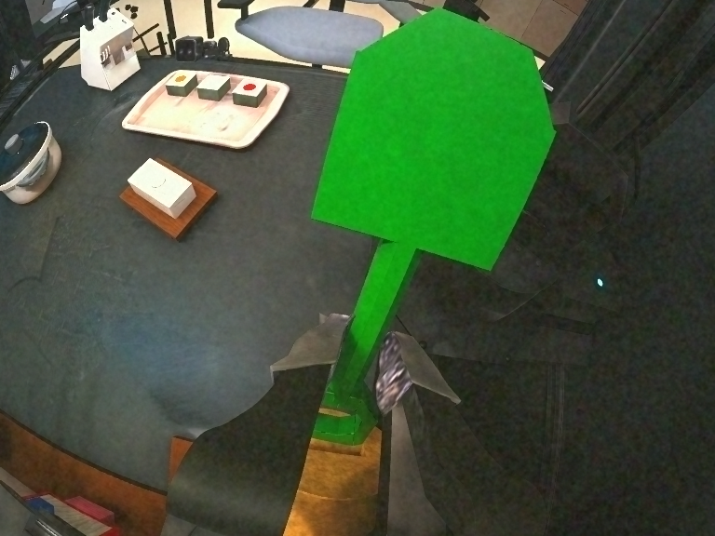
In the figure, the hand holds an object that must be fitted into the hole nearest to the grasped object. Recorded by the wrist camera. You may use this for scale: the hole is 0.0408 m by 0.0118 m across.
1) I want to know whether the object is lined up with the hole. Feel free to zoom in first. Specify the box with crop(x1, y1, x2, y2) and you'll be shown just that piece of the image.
crop(160, 156, 540, 536)
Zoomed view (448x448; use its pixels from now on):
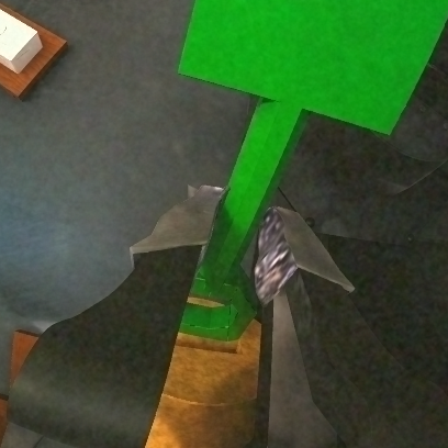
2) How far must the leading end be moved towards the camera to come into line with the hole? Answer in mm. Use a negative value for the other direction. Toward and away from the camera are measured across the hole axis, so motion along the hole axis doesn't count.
-7.9
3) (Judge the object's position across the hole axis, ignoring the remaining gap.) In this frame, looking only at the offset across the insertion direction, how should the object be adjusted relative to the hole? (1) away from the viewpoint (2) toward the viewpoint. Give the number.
1
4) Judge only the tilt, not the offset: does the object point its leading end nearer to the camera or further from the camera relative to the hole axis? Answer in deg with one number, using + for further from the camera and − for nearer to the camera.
26
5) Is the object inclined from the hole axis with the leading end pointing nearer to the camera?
No
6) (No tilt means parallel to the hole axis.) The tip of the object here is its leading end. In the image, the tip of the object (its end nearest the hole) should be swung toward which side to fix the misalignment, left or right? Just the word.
right
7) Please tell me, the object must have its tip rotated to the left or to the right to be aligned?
To the right.
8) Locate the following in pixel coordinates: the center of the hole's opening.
[198, 341]
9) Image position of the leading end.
[192, 324]
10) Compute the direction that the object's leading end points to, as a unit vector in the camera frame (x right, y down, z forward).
[-0.27, 0.82, 0.51]
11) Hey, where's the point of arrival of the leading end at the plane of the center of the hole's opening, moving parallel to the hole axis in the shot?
[186, 349]
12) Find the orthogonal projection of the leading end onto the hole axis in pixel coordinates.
[204, 317]
